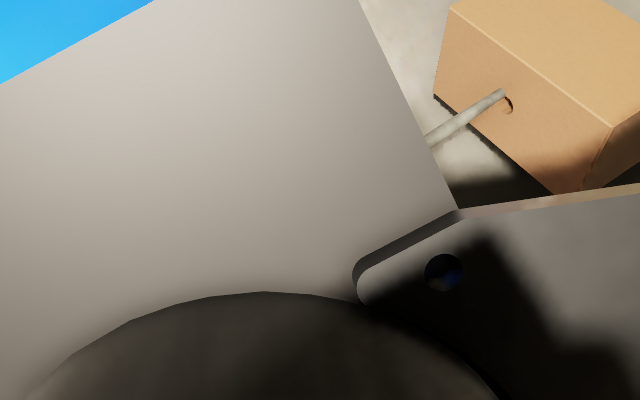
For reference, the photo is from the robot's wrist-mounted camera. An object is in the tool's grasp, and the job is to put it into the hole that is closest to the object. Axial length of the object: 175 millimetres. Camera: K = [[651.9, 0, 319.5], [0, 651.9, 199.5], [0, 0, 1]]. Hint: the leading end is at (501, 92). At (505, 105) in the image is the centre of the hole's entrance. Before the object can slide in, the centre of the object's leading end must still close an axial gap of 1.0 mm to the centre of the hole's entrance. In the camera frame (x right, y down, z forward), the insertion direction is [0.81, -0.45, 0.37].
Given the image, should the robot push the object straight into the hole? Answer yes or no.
No. Swing the object's tail end 4° toward the top of the picture and 2° to the near side, pivoting on its leading end. Shift the object 3.9 mm toward the bottom of the picture and 2.6 mm to the far side. Then push it straight in.
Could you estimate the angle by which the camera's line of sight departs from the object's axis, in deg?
53
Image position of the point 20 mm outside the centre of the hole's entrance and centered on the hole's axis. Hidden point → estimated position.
(456, 133)
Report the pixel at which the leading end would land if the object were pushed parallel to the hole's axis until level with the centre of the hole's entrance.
(504, 91)
